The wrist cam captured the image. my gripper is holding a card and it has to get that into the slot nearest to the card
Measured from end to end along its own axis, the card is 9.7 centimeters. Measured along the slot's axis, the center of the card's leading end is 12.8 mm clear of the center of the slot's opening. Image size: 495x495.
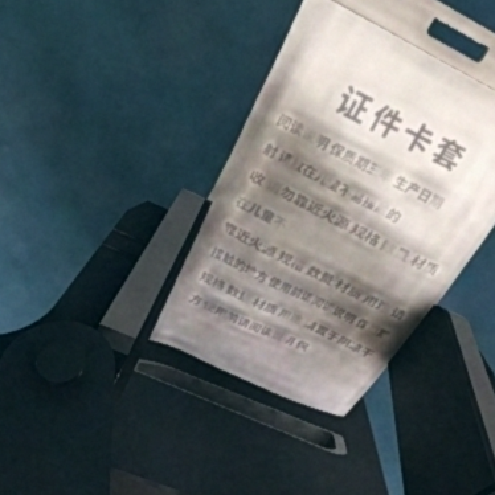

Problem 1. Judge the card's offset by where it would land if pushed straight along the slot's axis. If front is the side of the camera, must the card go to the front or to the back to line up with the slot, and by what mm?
To the back, 6 mm.

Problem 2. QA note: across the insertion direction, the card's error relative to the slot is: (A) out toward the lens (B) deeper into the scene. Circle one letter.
A

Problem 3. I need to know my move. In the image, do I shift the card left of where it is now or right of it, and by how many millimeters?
Right of it, 2 mm

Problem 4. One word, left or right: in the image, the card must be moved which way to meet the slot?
right

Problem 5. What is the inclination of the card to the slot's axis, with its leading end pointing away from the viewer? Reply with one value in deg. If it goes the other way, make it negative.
5

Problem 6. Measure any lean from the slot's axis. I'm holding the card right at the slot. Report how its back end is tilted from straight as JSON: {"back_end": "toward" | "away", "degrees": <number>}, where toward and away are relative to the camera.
{"back_end": "toward", "degrees": 5}
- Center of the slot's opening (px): (240, 405)
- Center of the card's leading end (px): (247, 379)
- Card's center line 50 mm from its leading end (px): (343, 221)
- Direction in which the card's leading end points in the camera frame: [-0.44, 0.84, 0.31]
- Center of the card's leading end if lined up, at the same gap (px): (261, 370)
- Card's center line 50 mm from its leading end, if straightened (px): (343, 215)
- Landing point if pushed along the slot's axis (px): (226, 415)
